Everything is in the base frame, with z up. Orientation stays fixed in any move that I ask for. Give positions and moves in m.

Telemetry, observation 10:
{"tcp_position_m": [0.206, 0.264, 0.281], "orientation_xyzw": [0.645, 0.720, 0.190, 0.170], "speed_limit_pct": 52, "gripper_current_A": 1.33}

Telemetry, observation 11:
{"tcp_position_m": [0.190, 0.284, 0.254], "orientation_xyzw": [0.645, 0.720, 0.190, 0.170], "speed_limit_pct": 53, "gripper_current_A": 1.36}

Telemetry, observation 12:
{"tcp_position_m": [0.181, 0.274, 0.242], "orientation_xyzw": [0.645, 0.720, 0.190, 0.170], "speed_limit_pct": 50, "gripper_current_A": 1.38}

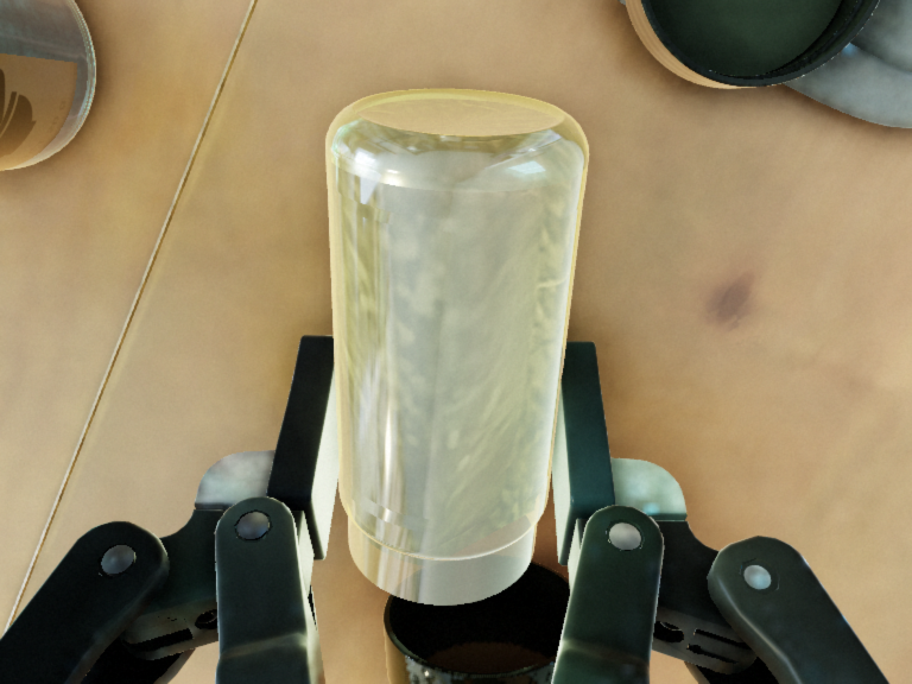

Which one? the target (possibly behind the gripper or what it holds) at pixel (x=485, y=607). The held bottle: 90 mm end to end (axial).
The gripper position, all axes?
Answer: [0.181, 0.274, 0.242]
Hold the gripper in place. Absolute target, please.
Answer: [0.181, 0.274, 0.242]
